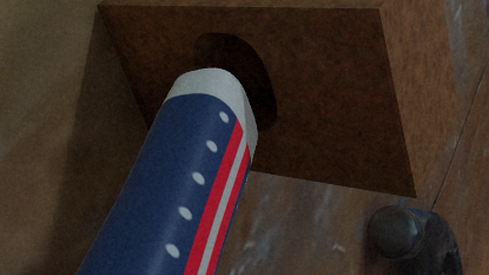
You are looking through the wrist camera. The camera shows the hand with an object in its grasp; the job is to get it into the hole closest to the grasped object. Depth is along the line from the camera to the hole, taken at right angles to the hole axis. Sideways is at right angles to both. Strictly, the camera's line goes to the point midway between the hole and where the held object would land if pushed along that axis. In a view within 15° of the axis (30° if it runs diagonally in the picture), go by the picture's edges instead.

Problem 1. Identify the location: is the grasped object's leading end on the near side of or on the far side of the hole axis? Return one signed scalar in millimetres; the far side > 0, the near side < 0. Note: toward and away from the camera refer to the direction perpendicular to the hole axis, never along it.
-3.5
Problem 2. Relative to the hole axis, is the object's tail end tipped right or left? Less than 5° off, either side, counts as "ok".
right
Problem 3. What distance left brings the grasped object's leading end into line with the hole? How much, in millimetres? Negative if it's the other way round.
1.3
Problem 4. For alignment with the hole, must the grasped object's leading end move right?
no
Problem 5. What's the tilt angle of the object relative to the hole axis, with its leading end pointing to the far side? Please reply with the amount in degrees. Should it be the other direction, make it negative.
16
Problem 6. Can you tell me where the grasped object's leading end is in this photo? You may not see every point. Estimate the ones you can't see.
(219, 105)
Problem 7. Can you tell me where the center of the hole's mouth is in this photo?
(234, 83)
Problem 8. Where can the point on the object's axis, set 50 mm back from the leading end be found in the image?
(168, 231)
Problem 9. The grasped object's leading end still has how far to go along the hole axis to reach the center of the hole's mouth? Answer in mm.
12.8 mm
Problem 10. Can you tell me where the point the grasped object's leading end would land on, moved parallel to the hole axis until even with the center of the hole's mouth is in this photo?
(243, 80)
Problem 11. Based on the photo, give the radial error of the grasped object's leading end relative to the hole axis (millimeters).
3.7 mm
